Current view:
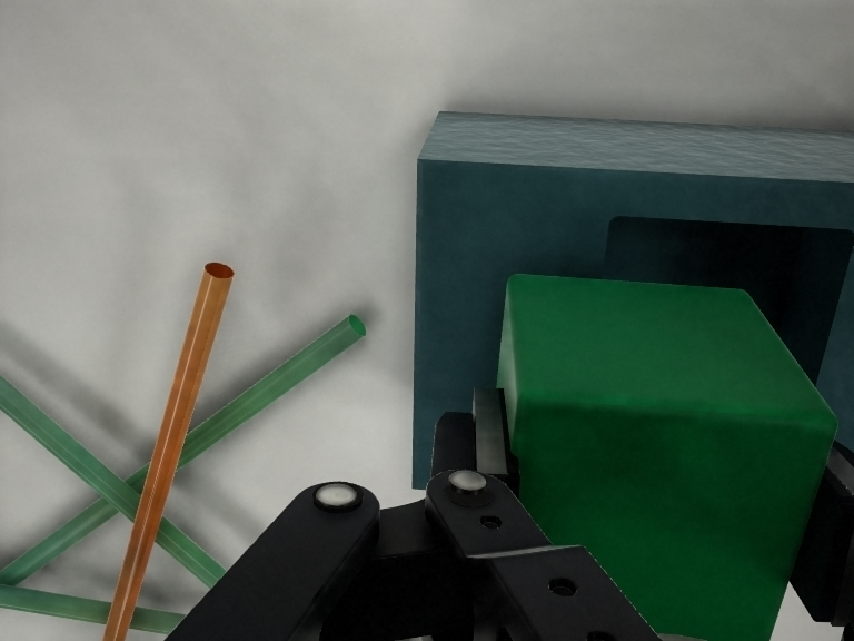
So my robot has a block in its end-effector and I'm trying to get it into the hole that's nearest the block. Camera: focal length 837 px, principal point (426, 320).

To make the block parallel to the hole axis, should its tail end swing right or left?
left
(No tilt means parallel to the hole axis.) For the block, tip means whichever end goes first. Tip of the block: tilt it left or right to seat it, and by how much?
Right by 4°
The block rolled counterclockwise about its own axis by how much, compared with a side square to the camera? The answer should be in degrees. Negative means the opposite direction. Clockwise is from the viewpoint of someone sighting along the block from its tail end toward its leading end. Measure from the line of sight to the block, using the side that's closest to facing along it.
-22
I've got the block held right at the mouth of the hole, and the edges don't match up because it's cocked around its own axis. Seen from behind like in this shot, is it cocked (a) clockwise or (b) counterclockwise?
a
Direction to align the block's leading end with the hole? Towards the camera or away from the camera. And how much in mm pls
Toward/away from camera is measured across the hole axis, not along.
towards, 1.0 mm
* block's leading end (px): (609, 383)
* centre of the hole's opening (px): (710, 331)
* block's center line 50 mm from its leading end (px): (653, 537)
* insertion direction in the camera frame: [0.12, -0.45, 0.89]
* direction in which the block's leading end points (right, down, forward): [0.05, -0.44, 0.90]
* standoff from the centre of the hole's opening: 10.3 mm
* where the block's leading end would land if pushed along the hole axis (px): (606, 360)
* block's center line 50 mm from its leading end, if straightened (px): (632, 539)
